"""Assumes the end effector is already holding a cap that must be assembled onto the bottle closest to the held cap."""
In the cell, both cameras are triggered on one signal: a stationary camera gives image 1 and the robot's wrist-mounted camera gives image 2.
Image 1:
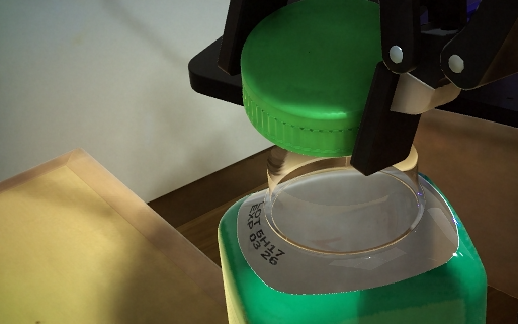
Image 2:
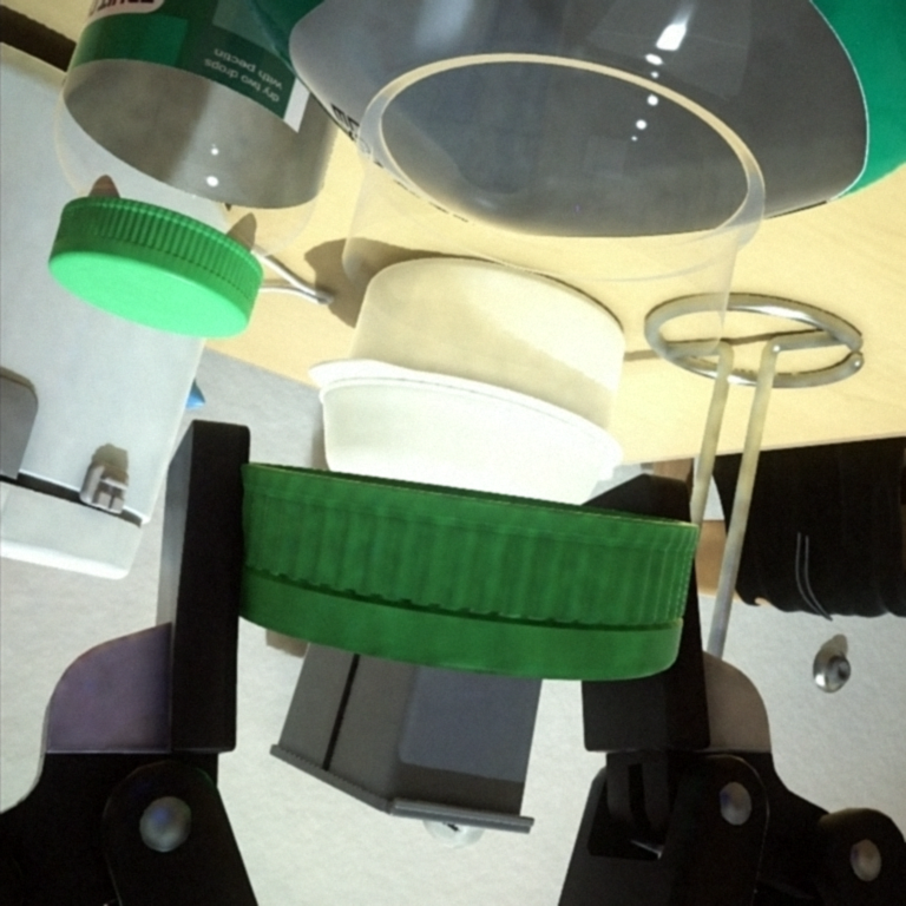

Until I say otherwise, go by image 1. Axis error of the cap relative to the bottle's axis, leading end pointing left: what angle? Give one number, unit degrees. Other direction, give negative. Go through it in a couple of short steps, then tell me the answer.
Leading end at x=332, y=91
10 mm back along its center line: x=331, y=69
If it were straight, that would be at x=331, y=65
The difference has a component of 0.2 px right
At about 3.1 px/mm, that's 0.2 / 3.1 = 0.1 mm
Its tail end leans asin(0.1 / 10) = 1° that way, so its leading end points left
Final answer: +1
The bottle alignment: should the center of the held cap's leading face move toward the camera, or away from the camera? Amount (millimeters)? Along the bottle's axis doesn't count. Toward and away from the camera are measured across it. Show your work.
Image 1: leading end at x=332, y=91, bottle at x=344, y=198
Image 2: leading end at x=466, y=492, bottle at x=553, y=197
Let g be the gap along the axis, d the offset away from image 1's camera, and s the offset to the right in image 1
s ≈ -2.2 mm
In image 1 it looks 35.3 mm out along the axis: 0.8 g + 0.6 d = 35.3
In image 2 it looks 38.1 mm out along the axis: 0.89 g - 0.43 d - 0.18 s = 38.1
Solving: g = 43.1 mm, d = 1.4 mm
Final answer: Toward, 1.4 mm
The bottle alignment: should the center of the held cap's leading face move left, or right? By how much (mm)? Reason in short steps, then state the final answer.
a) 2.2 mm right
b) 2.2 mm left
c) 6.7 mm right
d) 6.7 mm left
Leading end at x=332, y=91, bottle at x=344, y=198
Gap along the axis ≈ 43.2 mm
Pushed straight on, it lands at x=337, y=196
Its miss has a component of 6.3 px left
Scale that way ≈ 2.87 px/mm
Offset = 6.3 / 2.87 = 2.2 mm
Final answer: a
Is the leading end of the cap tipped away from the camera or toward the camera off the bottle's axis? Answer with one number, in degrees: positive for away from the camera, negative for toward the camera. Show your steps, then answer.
Leading end at x=332, y=91
10 mm back along its center line: x=331, y=69
If it were straight, that would be at x=331, y=65
The difference has a component of 3.3 px toward the camera
At about 1.58 px/mm, that's 3.3 / 1.58 = 2.1 mm
Its tail end leans asin(2.1 / 10) = 12° that way, so its leading end points away from the camera
Final answer: +12
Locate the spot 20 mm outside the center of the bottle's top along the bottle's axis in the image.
x=341, y=151
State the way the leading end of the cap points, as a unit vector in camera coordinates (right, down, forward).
[0.08, 0.68, 0.73]
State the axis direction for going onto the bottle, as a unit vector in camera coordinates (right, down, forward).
[0.08, 0.82, 0.57]
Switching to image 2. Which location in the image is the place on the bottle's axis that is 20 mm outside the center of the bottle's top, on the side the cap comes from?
x=522, y=331
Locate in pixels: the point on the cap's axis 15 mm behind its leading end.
x=450, y=607
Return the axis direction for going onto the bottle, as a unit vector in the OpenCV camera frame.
[0.23, -0.95, 0.21]
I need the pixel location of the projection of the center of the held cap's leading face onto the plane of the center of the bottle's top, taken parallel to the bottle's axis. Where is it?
x=535, y=192
